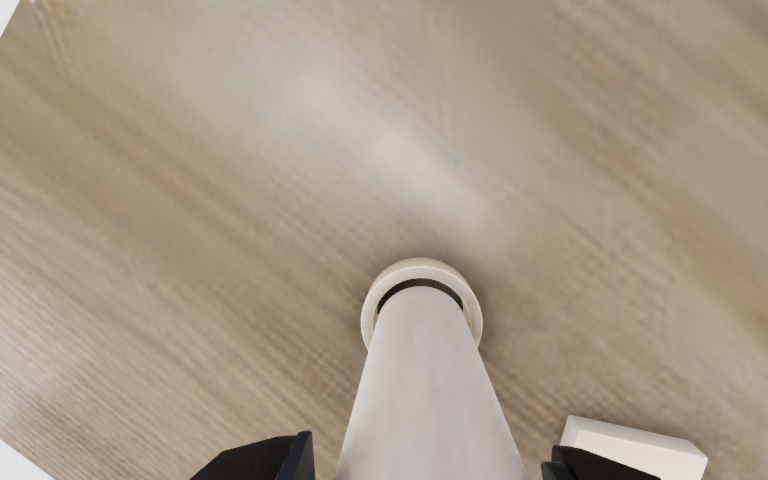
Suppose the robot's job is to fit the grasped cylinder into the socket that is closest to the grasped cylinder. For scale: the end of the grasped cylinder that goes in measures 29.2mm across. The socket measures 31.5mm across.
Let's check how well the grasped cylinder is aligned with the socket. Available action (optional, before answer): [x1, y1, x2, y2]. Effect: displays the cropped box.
[280, 160, 590, 470]
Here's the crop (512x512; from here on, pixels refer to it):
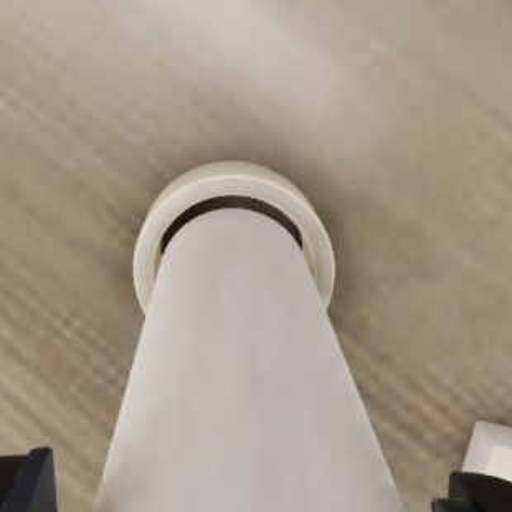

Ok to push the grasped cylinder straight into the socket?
Yes. It's lined up and straight, so guide it straight in.
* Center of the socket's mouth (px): (232, 274)
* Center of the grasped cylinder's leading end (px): (232, 279)
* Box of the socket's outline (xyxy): [152, 195, 314, 349]
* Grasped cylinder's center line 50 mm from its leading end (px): (244, 453)
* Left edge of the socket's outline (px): (152, 279)
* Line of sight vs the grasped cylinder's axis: 22°
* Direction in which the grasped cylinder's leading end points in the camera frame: [0.08, -0.14, 0.99]
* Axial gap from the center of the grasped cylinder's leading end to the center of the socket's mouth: 0.0029 m
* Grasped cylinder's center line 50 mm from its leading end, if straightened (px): (247, 451)
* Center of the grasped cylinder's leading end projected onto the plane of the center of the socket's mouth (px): (232, 274)
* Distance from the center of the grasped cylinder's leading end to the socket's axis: 0.0001 m
